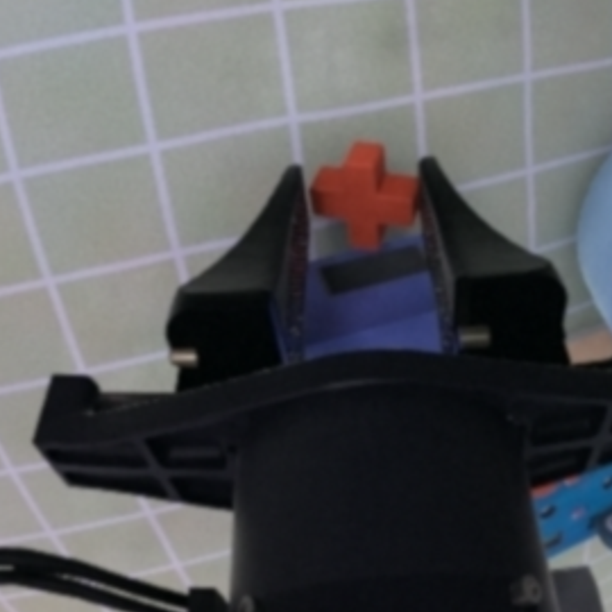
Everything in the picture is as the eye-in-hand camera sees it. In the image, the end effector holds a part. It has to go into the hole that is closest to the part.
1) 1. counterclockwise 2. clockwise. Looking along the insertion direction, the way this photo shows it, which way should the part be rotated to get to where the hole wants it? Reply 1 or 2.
1
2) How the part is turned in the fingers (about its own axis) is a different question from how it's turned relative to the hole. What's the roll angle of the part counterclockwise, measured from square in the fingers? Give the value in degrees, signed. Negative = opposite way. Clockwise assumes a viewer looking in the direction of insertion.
-17
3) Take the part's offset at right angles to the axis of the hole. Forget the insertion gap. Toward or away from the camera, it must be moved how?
Toward the camera
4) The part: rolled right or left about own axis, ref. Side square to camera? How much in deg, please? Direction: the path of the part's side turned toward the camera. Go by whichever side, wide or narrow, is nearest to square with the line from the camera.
Left, 18°
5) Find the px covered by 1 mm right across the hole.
3.1
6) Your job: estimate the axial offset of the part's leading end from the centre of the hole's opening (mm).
7.4 mm
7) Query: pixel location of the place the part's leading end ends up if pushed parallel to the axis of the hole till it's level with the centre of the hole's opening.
(369, 254)
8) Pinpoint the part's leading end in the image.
(369, 237)
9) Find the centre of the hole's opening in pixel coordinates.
(375, 268)
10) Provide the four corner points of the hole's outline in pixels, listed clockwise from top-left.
(319, 267), (415, 244), (431, 269), (332, 295)
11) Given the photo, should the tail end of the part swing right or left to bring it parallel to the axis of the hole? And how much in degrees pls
Right, 4°
